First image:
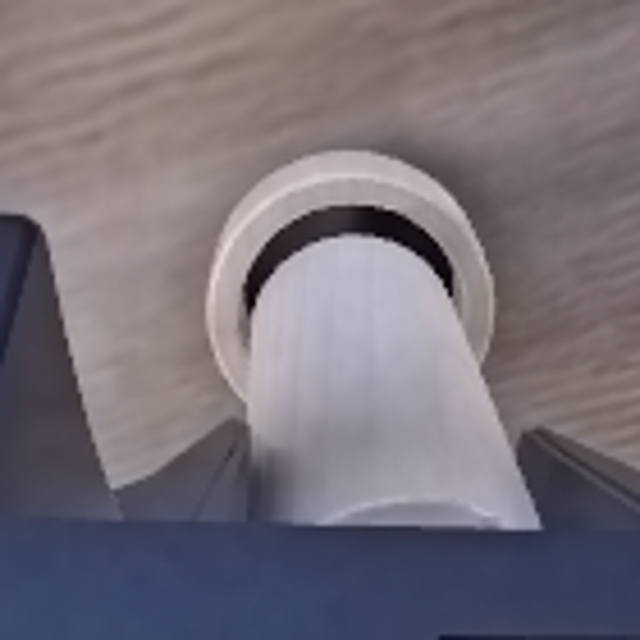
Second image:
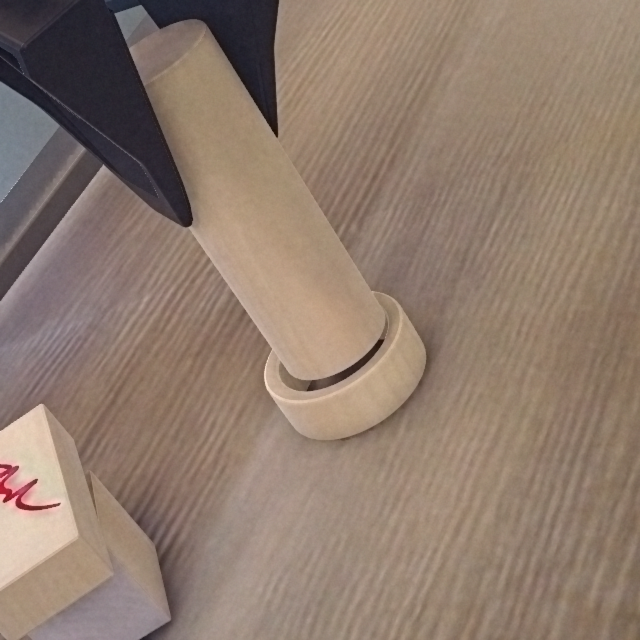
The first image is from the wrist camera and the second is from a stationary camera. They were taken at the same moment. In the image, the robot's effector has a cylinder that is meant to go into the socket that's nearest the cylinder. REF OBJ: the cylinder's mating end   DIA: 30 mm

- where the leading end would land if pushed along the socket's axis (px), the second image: (338, 344)
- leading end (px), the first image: (354, 336)
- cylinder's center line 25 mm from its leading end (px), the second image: (289, 270)

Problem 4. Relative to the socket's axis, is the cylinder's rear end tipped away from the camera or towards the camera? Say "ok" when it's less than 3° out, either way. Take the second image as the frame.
ok
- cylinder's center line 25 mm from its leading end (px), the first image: (364, 395)
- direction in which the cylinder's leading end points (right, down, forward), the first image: [-0.13, -0.40, 0.91]
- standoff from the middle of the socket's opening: 1.8 mm
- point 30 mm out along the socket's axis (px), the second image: (276, 261)
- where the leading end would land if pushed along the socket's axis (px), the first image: (354, 332)
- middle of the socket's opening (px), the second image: (331, 344)
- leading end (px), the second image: (334, 339)

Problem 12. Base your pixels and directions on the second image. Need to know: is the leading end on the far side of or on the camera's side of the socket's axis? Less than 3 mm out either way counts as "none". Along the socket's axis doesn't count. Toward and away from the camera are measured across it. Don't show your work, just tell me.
none
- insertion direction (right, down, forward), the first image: [-0.12, -0.41, 0.90]
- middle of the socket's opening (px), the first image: (352, 315)
